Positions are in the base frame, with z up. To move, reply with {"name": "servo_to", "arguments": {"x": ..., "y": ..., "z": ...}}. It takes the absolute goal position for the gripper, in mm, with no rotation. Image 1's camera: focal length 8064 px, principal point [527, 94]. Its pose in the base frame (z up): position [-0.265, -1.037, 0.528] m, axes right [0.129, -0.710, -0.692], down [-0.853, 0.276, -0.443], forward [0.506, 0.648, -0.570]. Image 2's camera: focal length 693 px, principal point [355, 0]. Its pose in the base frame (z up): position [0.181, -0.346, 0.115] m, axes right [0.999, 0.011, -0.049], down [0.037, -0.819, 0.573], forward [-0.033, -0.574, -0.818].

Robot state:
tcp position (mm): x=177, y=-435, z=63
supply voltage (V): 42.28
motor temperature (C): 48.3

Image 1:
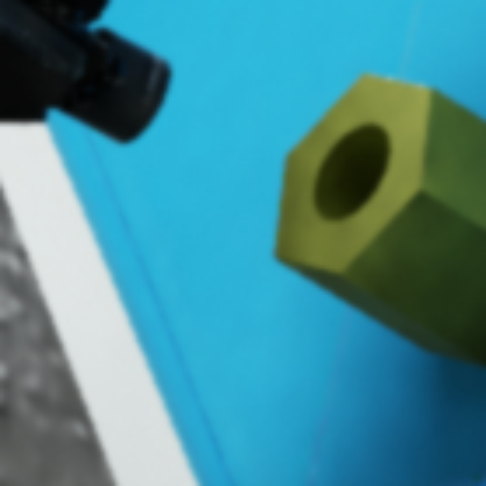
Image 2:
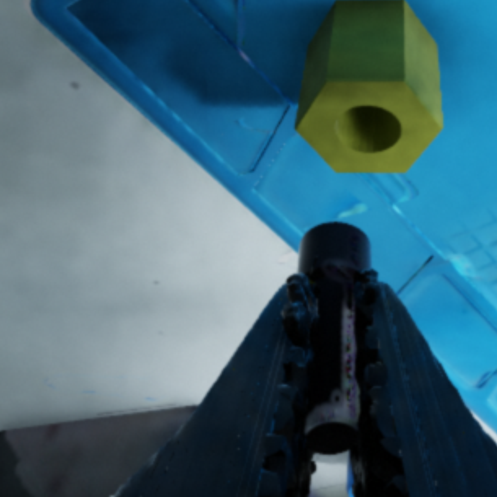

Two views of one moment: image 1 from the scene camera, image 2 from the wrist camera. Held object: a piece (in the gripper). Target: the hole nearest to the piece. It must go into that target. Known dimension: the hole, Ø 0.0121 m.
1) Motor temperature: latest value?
48.3 C
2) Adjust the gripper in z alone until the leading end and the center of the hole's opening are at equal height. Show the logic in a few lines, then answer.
Now at x=177, y=-435, z=63
Move by x=0, y=0, z=-28
x: 177 + 0 = 177
y: -435 + 0 = -435
z: 63 - 28 = 35
=> {"name": "servo_to", "arguments": {"x": 177, "y": -435, "z": 35}}
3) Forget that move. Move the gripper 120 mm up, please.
{"name": "servo_to", "arguments": {"x": 177, "y": -435, "z": 183}}
